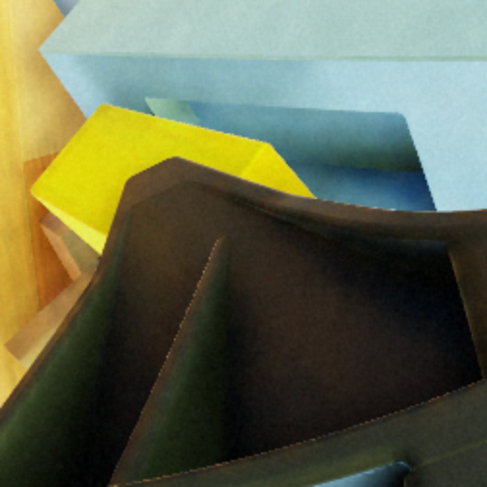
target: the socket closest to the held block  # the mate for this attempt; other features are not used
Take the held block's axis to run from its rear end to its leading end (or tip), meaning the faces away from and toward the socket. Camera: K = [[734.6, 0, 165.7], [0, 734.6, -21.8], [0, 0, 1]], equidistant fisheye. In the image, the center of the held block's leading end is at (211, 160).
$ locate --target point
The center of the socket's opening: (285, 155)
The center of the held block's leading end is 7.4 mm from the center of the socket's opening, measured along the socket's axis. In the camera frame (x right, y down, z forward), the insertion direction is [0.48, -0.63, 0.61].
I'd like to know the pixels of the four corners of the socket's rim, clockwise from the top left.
(143, 97), (403, 113), (438, 214), (200, 183)

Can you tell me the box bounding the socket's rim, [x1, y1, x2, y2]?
[143, 97, 438, 214]

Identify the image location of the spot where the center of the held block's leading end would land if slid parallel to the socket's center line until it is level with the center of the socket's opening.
(226, 134)

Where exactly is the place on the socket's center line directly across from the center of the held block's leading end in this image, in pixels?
(271, 182)

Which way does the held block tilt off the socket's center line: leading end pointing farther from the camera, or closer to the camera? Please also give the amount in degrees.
12 degrees closer

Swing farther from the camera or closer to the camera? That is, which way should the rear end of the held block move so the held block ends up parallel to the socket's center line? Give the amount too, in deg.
12 degrees closer

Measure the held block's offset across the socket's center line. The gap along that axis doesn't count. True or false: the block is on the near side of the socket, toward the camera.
False

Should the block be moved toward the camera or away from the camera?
toward the camera

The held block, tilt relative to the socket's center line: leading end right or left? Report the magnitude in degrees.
6 degrees right

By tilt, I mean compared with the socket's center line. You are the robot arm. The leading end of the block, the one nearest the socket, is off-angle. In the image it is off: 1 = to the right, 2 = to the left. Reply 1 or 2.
1

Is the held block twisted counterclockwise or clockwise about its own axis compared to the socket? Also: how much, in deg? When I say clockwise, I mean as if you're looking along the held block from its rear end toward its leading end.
9 degrees counterclockwise
